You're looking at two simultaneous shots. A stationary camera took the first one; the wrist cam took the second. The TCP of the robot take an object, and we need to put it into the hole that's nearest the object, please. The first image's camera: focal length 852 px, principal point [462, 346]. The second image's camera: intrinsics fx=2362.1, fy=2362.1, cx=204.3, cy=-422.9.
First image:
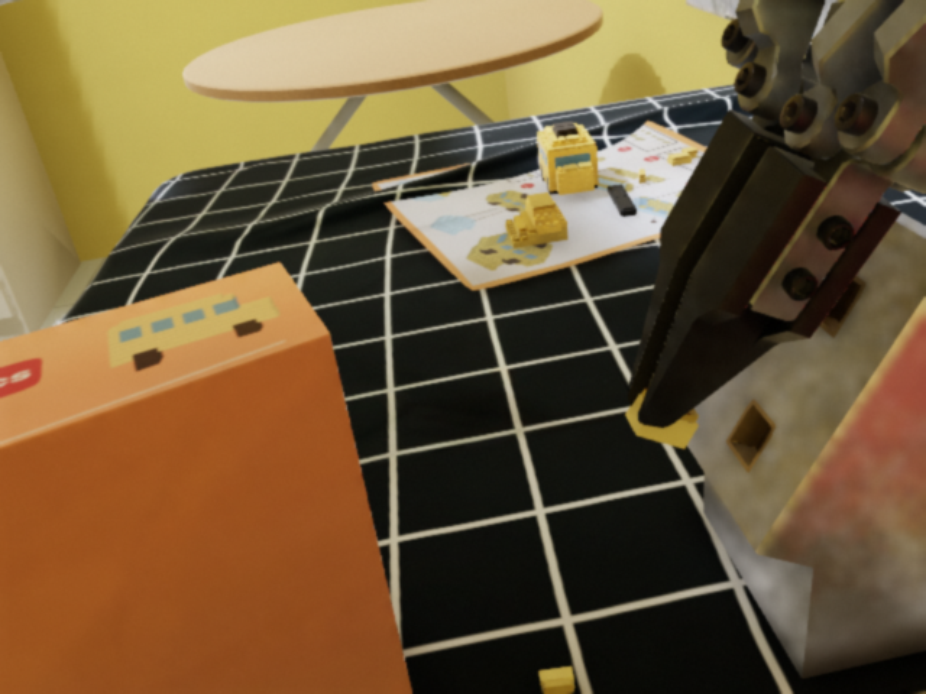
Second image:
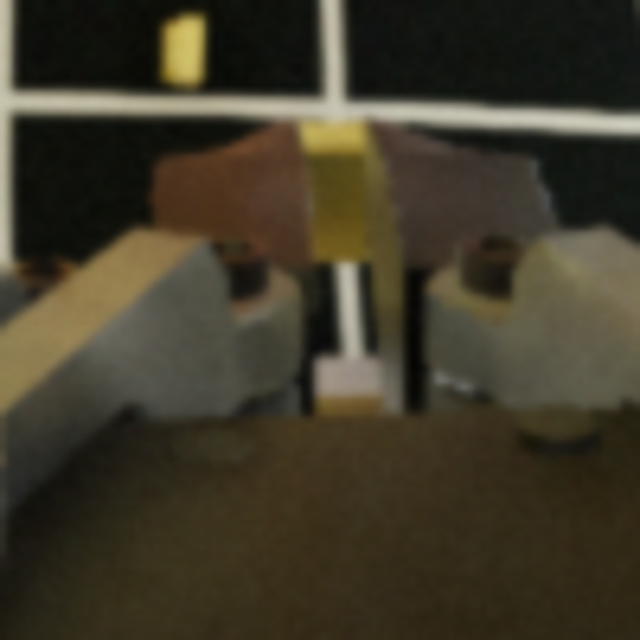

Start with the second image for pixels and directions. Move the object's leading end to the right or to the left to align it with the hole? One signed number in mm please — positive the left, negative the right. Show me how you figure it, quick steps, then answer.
Leading end at [326, 252], hole at [338, 420]
Gap along the axis ≈ 16.4 mm
Pushed straight in, it lands at [321, 416]
Its miss has a component of 16.9 px to the left
Scale that way ≈ 10.32 px/mm
Offset = 16.9 / 10.32 = 1.6 mm
=> -1.6
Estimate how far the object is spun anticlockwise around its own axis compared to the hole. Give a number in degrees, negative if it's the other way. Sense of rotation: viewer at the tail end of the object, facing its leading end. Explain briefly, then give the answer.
Across its leading end, its midline runs from [286, 252] to [365, 252]
Matched to the hole, that would run from [286, 252] to [365, 252]
So it's rolled about 0°
=> 0
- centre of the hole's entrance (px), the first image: [750, 434]
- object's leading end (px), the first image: [686, 424]
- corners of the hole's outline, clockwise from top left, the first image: [752, 403], [772, 428], [748, 467], [729, 440]
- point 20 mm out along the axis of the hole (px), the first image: [671, 412]
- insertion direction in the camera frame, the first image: [0.92, 0.27, 0.28]
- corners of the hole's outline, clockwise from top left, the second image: [280, 399], [380, 398], [398, 442], [293, 444]
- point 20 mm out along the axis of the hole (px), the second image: [344, 218]
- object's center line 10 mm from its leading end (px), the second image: [329, 151]
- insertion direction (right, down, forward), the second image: [-0.03, 1.00, 0.07]
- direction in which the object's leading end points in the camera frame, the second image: [-0.03, 1.00, 0.07]
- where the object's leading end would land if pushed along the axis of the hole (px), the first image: [751, 442]
